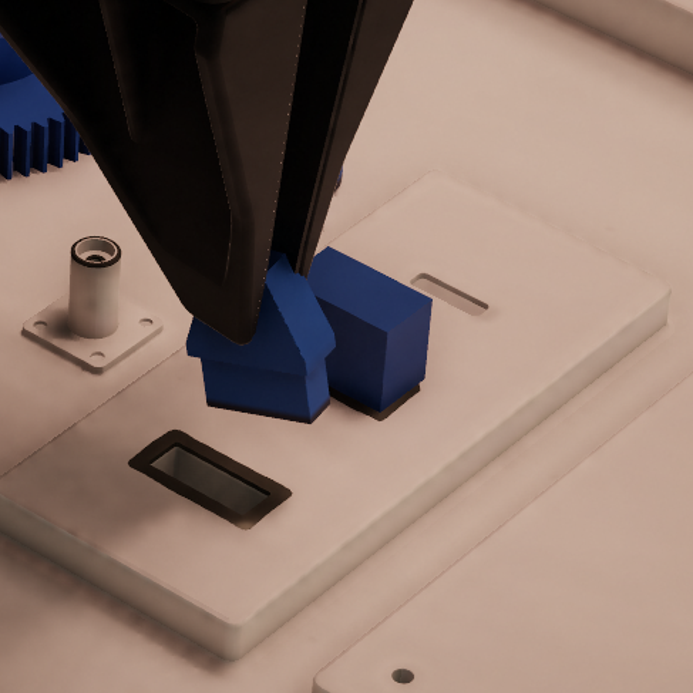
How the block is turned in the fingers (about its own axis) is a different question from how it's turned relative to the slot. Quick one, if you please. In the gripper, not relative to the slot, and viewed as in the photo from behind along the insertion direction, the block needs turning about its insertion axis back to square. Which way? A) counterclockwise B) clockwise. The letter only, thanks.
B

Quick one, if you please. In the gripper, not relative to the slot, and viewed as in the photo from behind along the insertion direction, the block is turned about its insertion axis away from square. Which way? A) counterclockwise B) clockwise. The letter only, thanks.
A

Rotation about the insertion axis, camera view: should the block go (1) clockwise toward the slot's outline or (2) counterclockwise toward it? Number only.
1

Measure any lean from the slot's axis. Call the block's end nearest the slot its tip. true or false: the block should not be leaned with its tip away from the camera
false

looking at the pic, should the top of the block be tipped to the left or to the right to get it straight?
right

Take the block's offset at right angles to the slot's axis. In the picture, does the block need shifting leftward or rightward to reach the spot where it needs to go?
It needs shifting leftward.

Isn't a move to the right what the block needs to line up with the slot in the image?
No

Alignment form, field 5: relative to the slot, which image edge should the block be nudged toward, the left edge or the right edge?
Left edge
